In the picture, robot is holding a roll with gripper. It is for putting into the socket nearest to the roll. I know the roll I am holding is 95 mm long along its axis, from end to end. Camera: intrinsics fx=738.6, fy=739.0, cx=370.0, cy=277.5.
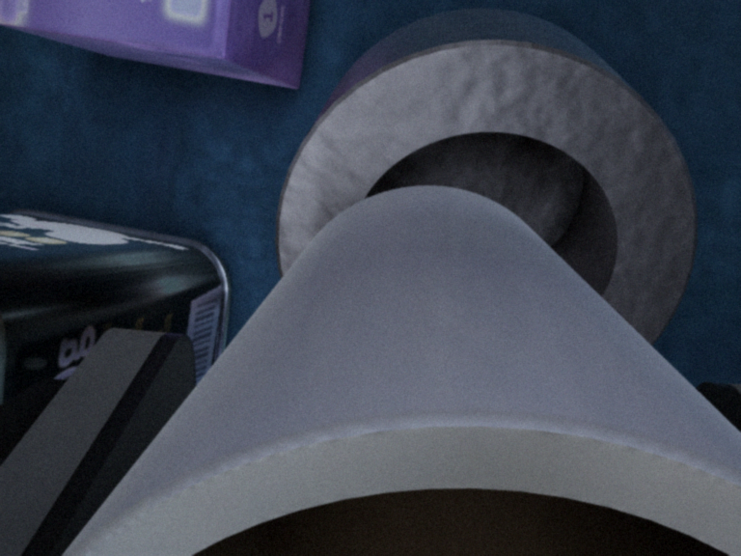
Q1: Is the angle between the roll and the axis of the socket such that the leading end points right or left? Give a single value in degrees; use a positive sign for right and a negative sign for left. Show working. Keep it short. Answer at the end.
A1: Leading end at (422, 318)
50 mm back along its center line: (428, 446)
If it were straight, that would be at (409, 541)
The difference has a component of 22.4 px right
At about 9.27 px/mm, that's 22.4 / 9.27 = 2.4 mm
Its tail end leans asin(2.4 / 50) = 3° that way, so its leading end points left
Answer: -3

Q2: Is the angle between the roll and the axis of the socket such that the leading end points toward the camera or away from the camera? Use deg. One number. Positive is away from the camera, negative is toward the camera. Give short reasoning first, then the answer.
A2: If it were straight, the roll would be seen about 30° from end-on
It's seen about 16° from end-on
Its tail end leans 30 - 16 = 14° toward the camera, so its leading end points away from the camera
Answer: 14

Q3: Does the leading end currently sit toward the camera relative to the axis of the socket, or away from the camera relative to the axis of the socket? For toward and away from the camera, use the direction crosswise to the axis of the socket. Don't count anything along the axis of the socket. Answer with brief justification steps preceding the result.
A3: Leading end at (422, 318), socket at (480, 256)
Gap along the axis ≈ 19.0 mm
Pushed straight in, it lands at (424, 269)
Its miss has a component of 11.8 px away from the camera
Scale that way ≈ 4.7 px/mm
Offset = 11.8 / 4.7 = 2.5 mm
Answer: Away

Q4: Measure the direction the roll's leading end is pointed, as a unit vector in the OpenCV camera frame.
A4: [0.06, -0.22, 0.97]
